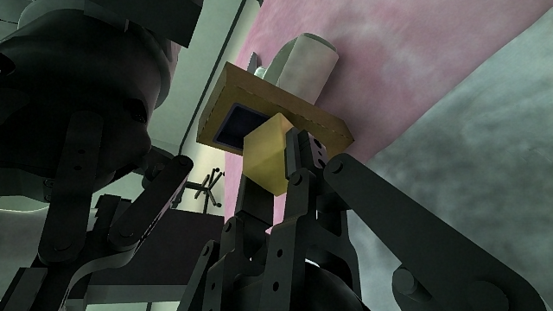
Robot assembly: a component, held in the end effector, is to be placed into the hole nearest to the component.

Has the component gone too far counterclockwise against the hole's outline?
No
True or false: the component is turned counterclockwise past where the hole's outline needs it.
False
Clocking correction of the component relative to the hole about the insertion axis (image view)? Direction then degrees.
CCW 18 deg
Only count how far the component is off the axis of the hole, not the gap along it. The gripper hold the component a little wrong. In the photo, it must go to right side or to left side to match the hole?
Left side
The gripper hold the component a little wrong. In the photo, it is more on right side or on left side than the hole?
Right side
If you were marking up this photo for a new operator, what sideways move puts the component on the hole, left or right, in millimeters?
Left, 18.2 mm
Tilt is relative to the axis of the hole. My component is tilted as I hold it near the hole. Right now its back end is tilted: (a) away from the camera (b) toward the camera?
b
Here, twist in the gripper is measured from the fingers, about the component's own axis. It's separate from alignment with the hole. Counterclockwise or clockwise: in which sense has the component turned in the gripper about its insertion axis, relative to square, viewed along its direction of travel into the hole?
Clockwise
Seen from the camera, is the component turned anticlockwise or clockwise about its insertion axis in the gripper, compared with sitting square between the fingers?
Clockwise
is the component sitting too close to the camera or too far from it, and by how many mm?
too far from the camera, 3.9 mm
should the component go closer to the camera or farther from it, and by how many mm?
closer to the camera, 3.9 mm
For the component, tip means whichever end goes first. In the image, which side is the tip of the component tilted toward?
Right
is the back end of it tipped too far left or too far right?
left
